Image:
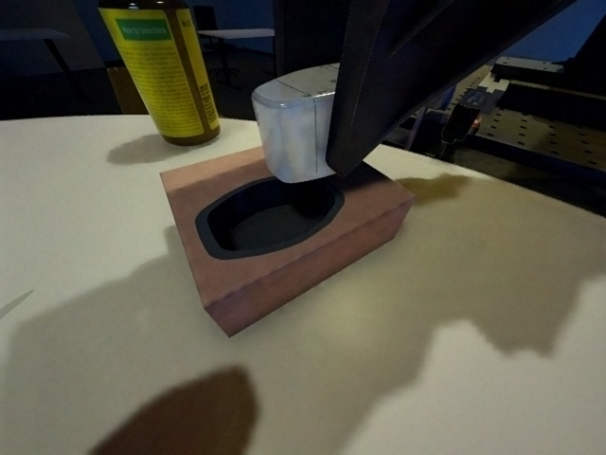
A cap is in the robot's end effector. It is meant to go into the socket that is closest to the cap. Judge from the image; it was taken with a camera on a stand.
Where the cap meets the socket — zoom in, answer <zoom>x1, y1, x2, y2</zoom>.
<zoom>140, 20, 440, 320</zoom>
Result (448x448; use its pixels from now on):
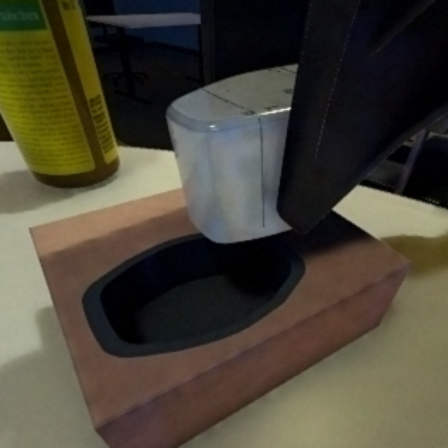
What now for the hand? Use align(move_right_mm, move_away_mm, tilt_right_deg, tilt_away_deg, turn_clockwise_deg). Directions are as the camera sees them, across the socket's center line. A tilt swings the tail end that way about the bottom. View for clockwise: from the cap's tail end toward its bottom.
align(-18.3, -20.8, 5, 2, 0)
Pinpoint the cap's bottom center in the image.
[268, 199]
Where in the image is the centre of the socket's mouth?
[200, 279]
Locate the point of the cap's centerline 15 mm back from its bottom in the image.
[267, 144]
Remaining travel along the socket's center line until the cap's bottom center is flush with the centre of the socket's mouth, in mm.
11.7 mm
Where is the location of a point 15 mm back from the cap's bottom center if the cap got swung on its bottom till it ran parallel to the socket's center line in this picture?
[272, 143]
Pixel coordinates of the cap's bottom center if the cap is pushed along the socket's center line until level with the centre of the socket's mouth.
[265, 234]
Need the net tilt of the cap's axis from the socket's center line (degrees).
6 degrees
